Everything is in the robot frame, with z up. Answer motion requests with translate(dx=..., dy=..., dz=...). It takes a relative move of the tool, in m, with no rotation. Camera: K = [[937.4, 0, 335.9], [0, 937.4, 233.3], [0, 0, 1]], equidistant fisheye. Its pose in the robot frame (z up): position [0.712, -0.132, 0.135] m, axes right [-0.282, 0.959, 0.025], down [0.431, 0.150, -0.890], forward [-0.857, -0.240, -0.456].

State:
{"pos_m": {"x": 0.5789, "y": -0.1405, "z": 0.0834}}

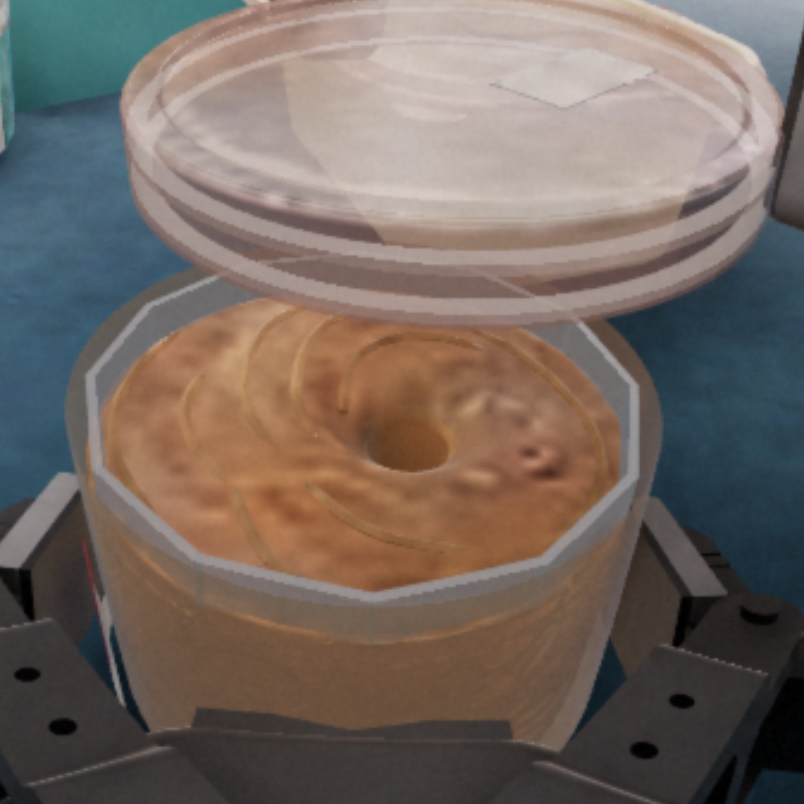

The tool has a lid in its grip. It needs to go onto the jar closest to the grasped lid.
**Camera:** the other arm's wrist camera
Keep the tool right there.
translate(dx=0.0000, dy=0.0000, dz=0.0000)
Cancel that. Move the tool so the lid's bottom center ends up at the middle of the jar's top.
translate(dx=0.0145, dy=-0.0072, dz=-0.0315)
